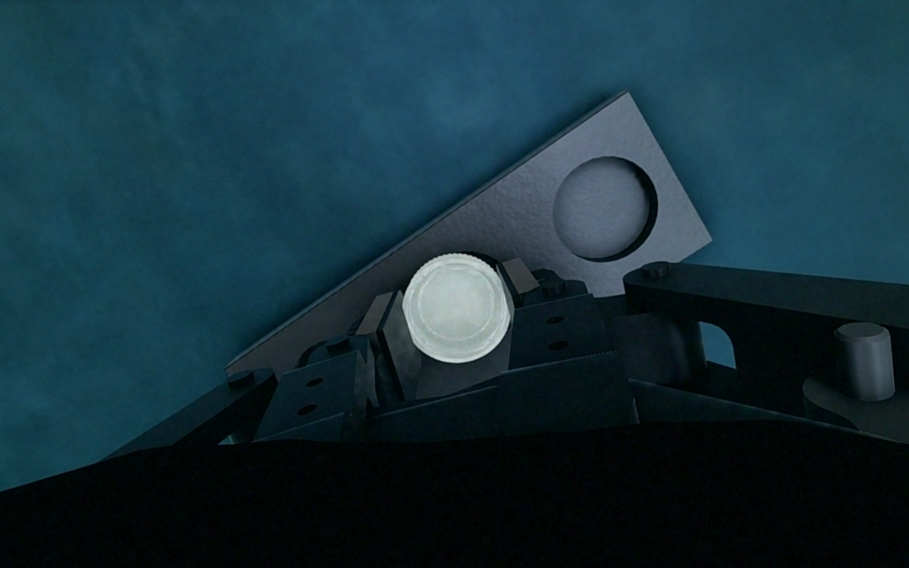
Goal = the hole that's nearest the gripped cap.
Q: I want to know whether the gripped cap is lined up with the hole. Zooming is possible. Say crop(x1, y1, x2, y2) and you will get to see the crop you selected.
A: crop(360, 200, 560, 400)
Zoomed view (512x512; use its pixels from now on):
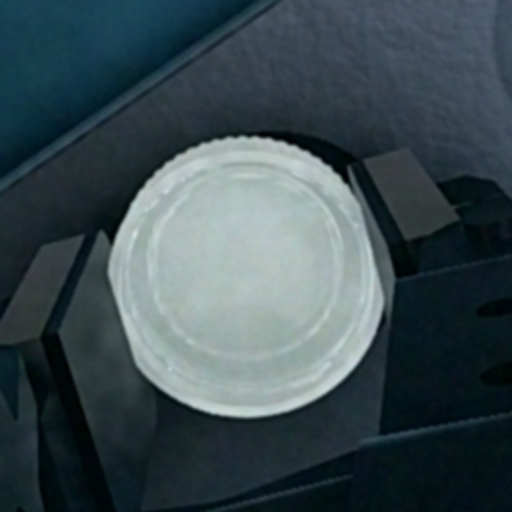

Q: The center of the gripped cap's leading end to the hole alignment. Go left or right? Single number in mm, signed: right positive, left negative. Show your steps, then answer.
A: Leading end at (245,259), hole at (274,259)
Gap along the axis ≈ 0.7 mm
Pushed straight in, it lands at (245,257)
Its miss has a component of 28.8 px left
Scale that way ≈ 8.66 px/mm
Offset = 28.8 / 8.66 = 3.3 mm
=> 3.3

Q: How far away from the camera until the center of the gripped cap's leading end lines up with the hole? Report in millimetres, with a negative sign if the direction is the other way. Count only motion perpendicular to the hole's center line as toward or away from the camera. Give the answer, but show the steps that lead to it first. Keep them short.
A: Leading end at (245,259), hole at (274,259)
Gap along the axis ≈ 0.7 mm
Pushed straight in, it lands at (245,257)
Its miss has a component of 4.1 px closer to the camera
Scale that way ≈ 8.35 px/mm
Offset = 4.1 / 8.35 = 0.5 mm
=> 0.5

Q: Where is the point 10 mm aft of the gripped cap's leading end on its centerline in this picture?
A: (246,284)

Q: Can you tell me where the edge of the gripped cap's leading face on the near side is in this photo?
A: (236,134)

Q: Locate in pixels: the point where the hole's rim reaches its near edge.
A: (265,131)

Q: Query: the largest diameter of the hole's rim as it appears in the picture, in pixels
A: 260

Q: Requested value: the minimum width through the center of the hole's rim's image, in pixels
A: 249

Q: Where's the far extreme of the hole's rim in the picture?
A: (282,382)

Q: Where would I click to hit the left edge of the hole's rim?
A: (144,268)

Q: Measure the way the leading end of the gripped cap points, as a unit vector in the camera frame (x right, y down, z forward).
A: [-0.01, -0.24, 0.97]
